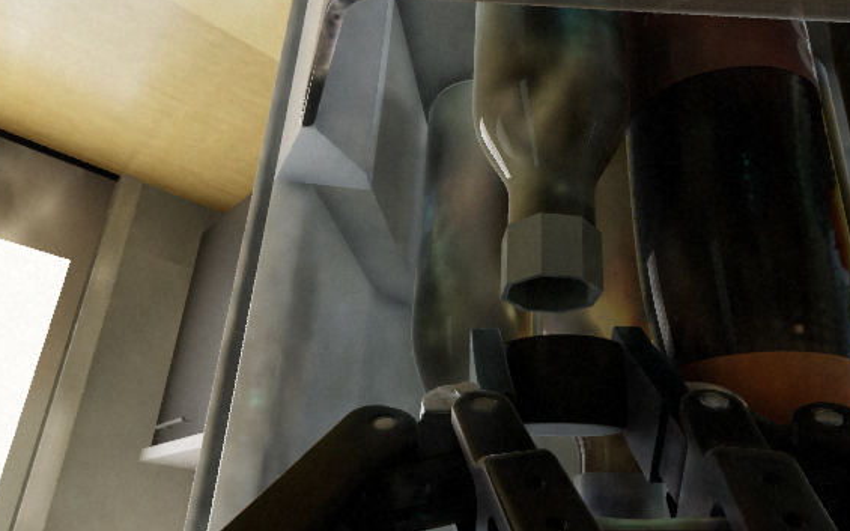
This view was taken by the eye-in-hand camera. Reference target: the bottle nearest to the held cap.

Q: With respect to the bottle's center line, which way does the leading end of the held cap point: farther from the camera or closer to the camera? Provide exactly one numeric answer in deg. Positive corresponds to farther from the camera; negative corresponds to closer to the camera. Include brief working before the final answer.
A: If it were straight, the held cap would be seen about 72° from end-on
It's seen about 77° from end-on
Its rear end leans 77 - 72 = 5° farther from the camera, so its leading end points closer to the camera
=> -5
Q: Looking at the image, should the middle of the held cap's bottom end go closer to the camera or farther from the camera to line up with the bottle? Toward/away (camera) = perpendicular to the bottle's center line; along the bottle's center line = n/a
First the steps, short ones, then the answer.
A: Leading end at [560, 348], bottle at [550, 295]
Gap along the axis ≈ 12.3 mm
Pushed straight on, it lands at [559, 302]
Its miss has a component of 6.7 px farther from the camera
Scale that way ≈ 1.51 px/mm
Offset = 6.7 / 1.51 = 4.4 mm
=> closer
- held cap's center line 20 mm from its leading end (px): [562, 430]
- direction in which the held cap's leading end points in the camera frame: [0.03, -0.95, 0.30]
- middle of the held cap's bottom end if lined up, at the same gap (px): [550, 342]
